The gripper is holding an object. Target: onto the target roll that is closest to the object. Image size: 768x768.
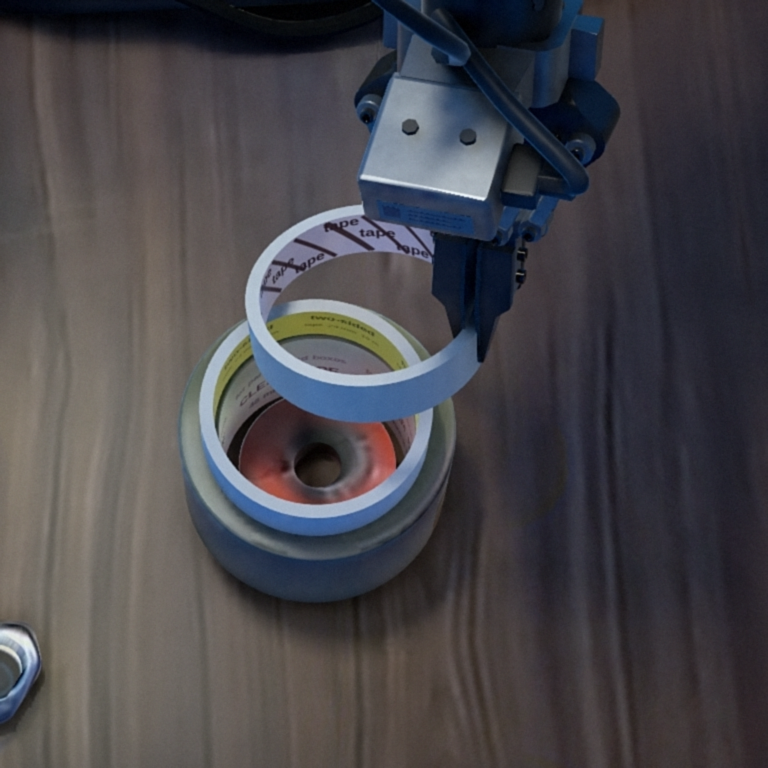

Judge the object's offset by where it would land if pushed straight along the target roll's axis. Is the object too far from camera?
Yes
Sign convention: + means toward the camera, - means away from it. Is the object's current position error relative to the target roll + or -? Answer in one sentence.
The error is -.
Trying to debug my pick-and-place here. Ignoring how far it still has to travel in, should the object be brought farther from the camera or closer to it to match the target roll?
Closer
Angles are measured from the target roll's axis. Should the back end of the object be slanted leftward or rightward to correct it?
It should be slanted rightward.
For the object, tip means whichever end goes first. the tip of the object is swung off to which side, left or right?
right
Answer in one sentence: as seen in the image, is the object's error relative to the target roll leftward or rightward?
Its error is rightward.
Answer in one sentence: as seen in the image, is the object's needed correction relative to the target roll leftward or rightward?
Its needed correction is leftward.
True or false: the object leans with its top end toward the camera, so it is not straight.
False
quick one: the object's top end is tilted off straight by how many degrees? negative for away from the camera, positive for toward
-18.4°
